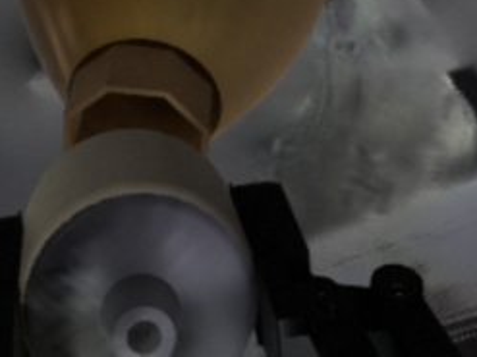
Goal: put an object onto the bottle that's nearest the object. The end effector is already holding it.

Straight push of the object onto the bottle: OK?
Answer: Not yet. Tilt the object's tail end 7° left and 23° away from the camera, pivoting on its leading end. Shift the object 0.16 cm left and 0.64 cm away from the camera. Then guide it straight on.
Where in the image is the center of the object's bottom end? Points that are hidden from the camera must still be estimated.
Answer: (130, 230)
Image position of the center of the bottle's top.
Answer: (135, 147)
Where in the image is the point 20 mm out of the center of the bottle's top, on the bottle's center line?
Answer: (121, 225)
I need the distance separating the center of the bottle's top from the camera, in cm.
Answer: 20.5 cm
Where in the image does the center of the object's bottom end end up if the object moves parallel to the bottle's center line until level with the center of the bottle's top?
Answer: (147, 124)
